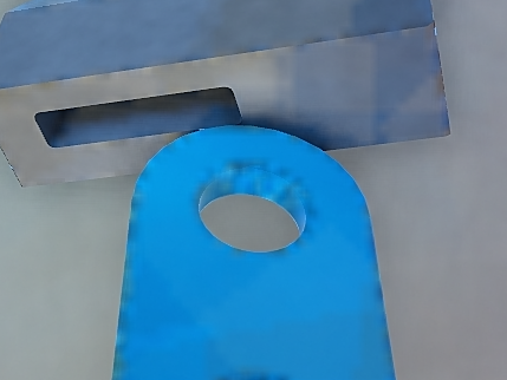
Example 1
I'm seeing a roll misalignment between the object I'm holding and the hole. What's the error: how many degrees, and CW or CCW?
21° CW
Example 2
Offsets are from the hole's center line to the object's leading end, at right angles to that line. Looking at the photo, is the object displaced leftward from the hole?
No
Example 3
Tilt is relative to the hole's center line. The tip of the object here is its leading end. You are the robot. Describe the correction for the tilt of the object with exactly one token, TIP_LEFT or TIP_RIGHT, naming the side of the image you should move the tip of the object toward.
TIP_RIGHT
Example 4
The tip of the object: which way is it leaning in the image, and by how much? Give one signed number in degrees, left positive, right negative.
5°
